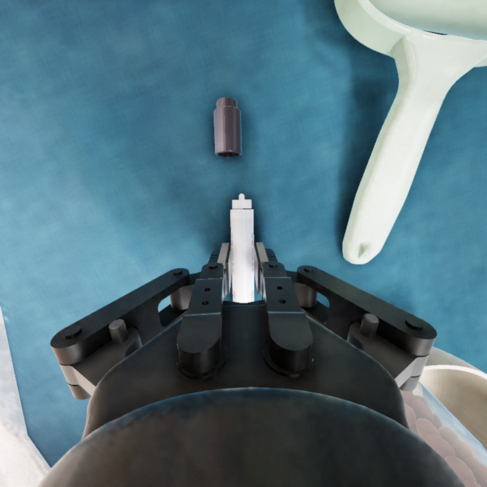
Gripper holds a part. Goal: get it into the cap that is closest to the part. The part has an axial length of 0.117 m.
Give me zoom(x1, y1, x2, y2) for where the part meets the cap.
zoom(180, 120, 340, 280)
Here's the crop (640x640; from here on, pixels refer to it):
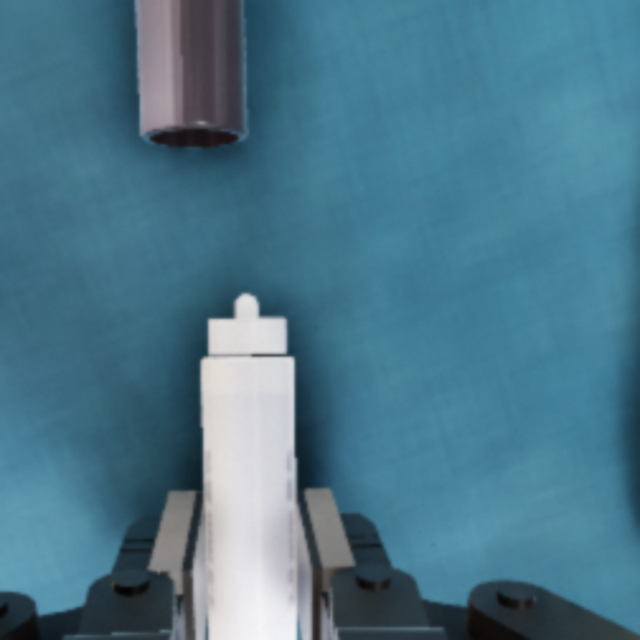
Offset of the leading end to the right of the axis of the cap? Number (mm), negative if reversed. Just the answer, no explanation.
8
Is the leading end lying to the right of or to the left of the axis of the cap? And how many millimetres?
8 mm right
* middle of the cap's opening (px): (194, 138)
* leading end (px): (246, 294)
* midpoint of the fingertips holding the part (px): (251, 552)
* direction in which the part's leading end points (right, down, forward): [-0.02, -0.98, -0.17]
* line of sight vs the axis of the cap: 79°
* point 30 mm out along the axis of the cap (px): (200, 318)
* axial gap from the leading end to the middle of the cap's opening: 26 mm
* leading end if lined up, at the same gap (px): (199, 294)
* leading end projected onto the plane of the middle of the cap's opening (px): (243, 139)
